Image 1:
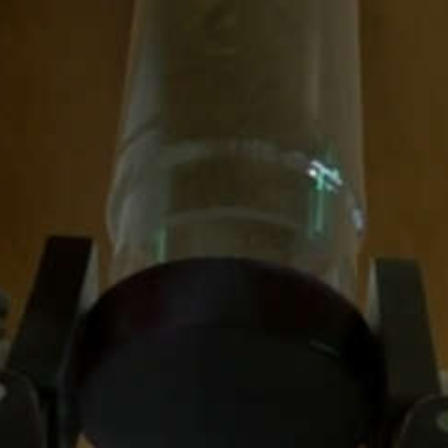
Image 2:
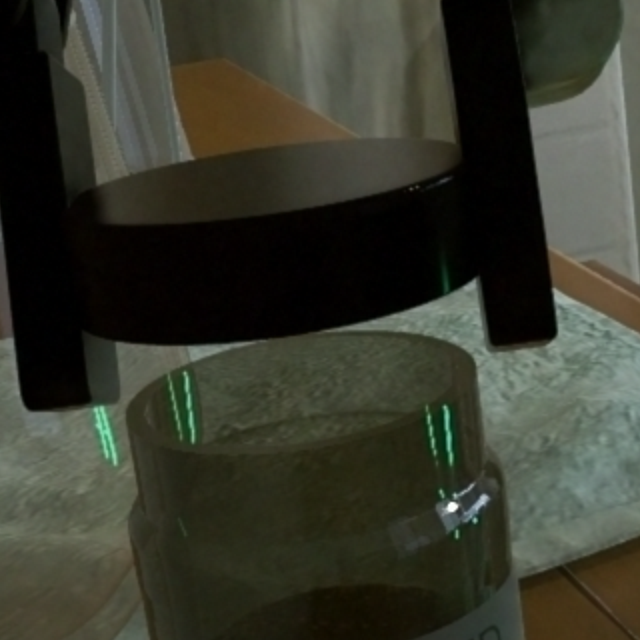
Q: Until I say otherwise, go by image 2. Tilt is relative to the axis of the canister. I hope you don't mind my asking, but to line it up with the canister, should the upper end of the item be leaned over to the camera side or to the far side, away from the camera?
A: Camera side

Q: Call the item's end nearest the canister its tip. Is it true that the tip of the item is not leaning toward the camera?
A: No
